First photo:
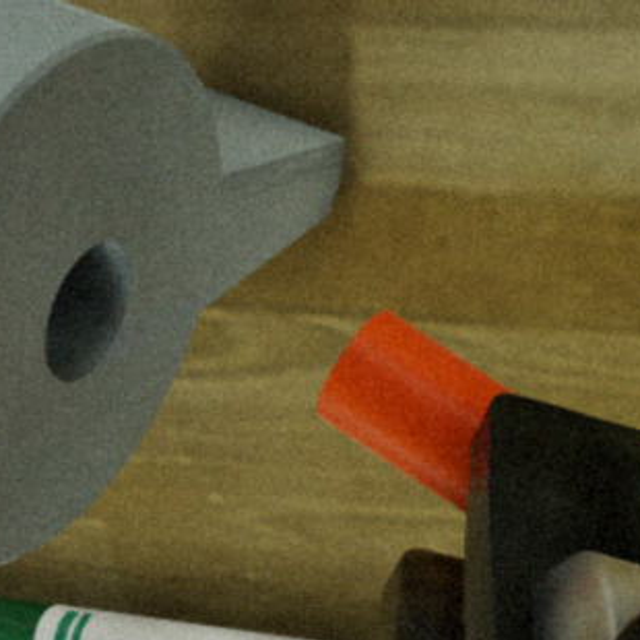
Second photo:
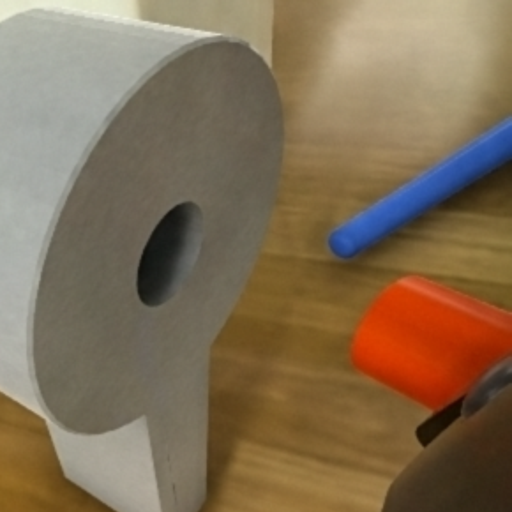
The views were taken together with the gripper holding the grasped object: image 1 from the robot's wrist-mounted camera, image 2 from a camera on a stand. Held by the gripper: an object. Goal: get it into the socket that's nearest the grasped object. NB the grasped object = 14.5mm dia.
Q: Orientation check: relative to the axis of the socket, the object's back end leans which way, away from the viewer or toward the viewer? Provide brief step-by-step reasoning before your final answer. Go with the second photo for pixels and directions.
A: If it were straight, the object would be seen about 77° from end-on
It's seen about 65° from end-on
Its back end leans 77 - 65 = 12° toward the viewer, so its leading end points away from the viewer
So: Toward
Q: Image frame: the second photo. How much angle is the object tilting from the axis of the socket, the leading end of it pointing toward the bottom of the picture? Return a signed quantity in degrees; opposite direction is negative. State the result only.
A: -4
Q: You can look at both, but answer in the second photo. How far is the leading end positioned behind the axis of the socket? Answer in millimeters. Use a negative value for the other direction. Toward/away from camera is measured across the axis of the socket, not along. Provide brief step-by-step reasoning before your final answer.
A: The second photo: leading end at (388, 324), socket at (171, 255)
The first photo: leading end at (352, 362), socket at (90, 312)
Let g be the gap along the axis, d the offset away from the second photo's camera, and s the offset downward in the second photo
s ≈ -1.8 mm
In the second photo it looks 29.7 mm out along the axis: 0.89 g + 0.46 d = 29.7
In the first photo it looks -5.3 mm across the axis (down is positive): -0.95 d + 0.31 s = -5.3
Solving: g = 30.8 mm, d = 5.0 mm
So: 5.0
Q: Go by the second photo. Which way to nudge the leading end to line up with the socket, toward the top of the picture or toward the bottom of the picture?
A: Down
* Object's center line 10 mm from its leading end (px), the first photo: (425, 410)
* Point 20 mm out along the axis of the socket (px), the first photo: (248, 373)
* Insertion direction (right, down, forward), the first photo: [-0.93, -0.35, 0.06]
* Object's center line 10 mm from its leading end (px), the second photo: (461, 359)
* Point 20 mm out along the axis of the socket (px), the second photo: (293, 303)
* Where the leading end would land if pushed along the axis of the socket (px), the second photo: (190, 249)
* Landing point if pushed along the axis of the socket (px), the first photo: (106, 269)
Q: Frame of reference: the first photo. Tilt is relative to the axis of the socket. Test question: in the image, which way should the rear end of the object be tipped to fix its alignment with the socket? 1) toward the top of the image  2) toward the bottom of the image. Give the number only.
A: 1
